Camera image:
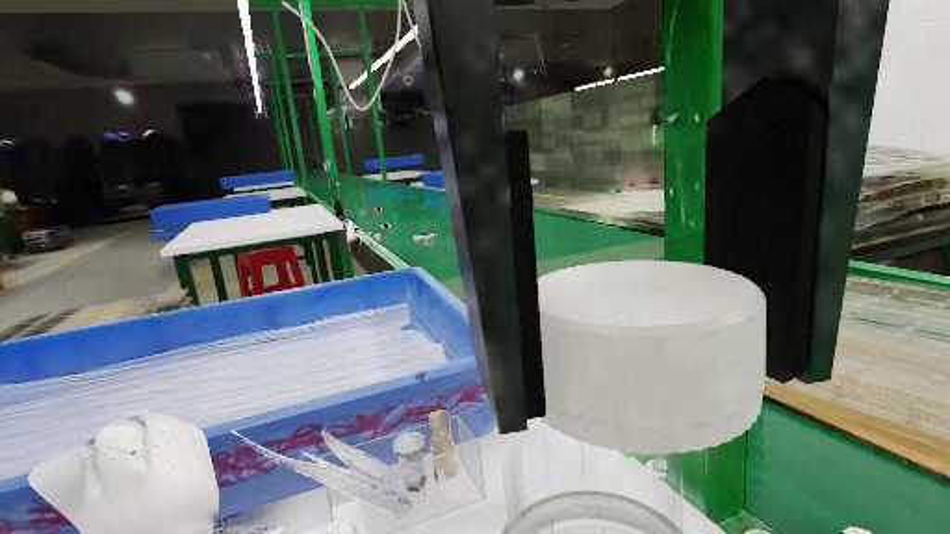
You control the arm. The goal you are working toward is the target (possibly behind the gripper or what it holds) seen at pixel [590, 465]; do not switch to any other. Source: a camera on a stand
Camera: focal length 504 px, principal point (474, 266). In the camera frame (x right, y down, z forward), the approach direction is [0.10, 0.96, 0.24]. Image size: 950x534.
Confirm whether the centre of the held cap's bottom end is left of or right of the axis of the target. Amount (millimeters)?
right, 8 mm
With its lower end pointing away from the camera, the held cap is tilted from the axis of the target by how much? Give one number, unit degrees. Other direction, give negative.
-0.6
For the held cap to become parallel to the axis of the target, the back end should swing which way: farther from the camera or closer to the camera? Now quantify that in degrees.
closer, 0.6°
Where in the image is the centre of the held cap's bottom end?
(635, 388)
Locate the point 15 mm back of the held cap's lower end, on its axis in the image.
(633, 306)
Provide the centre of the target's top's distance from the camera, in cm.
10.4 cm
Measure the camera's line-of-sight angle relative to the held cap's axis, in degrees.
62.4°
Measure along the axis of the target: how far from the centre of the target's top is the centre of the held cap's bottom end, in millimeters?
17 mm
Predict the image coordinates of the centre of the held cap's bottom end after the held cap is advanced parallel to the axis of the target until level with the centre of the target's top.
(637, 472)
